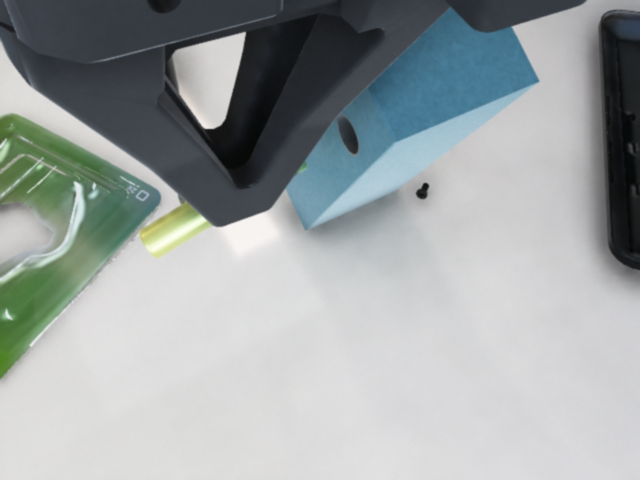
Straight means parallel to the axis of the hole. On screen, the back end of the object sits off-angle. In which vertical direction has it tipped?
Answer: Down

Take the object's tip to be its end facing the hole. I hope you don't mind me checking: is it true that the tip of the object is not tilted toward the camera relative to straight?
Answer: No

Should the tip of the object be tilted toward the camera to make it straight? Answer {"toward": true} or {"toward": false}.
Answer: {"toward": false}

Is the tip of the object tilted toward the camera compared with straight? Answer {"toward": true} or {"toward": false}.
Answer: {"toward": true}
